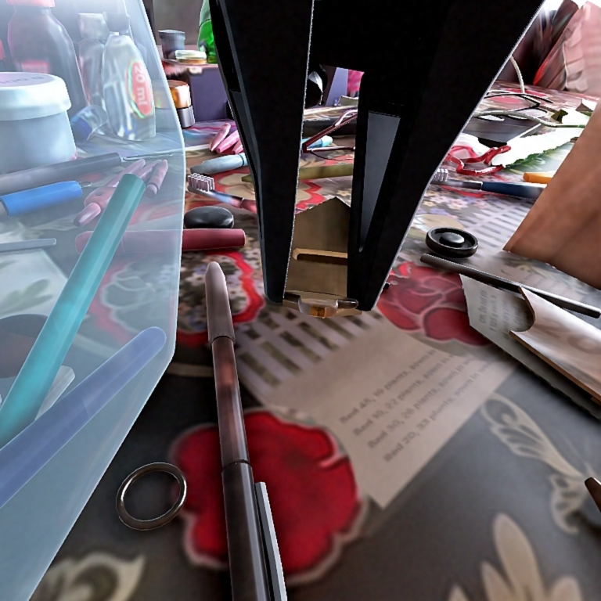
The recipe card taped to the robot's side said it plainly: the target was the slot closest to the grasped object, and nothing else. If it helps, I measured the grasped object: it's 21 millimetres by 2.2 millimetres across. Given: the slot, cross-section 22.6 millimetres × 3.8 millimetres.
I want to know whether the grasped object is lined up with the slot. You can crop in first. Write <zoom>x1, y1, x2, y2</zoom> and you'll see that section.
<zoom>230, 220, 390, 380</zoom>
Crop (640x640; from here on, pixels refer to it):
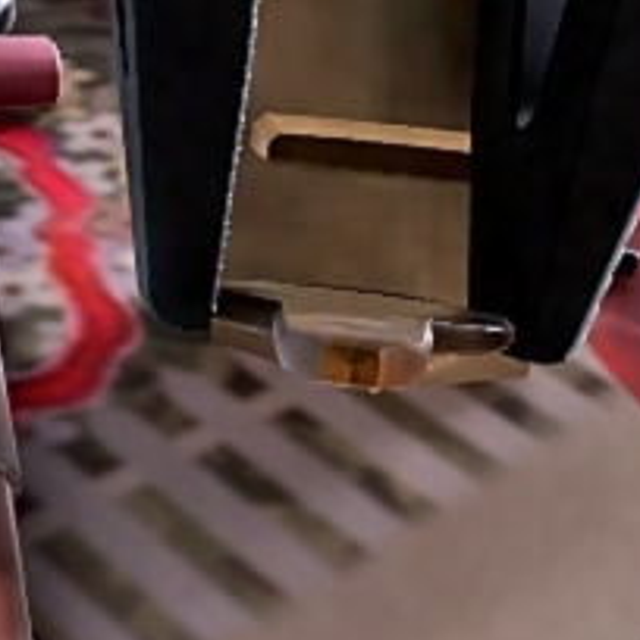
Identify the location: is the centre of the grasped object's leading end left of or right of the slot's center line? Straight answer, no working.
left
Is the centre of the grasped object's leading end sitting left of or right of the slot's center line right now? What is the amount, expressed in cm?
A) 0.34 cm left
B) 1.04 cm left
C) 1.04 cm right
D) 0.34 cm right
A
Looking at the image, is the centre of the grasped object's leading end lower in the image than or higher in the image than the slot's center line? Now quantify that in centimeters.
lower, 1.12 cm
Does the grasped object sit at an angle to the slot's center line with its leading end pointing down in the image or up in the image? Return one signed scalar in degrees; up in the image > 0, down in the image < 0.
1
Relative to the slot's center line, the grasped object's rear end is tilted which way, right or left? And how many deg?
0°
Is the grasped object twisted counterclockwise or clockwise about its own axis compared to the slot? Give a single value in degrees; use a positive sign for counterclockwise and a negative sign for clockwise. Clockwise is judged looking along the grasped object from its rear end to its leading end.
-1
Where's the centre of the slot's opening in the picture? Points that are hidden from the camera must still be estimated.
[398, 150]
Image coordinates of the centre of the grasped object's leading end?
[353, 297]
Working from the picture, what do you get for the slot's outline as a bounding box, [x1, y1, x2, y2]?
[249, 114, 548, 186]
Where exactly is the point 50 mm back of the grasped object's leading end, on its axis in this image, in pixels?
[352, 355]
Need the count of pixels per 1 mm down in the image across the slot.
13.1
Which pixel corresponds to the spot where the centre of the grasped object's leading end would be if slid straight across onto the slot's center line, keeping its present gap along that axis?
[398, 150]
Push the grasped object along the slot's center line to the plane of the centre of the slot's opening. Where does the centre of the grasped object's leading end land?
[353, 297]
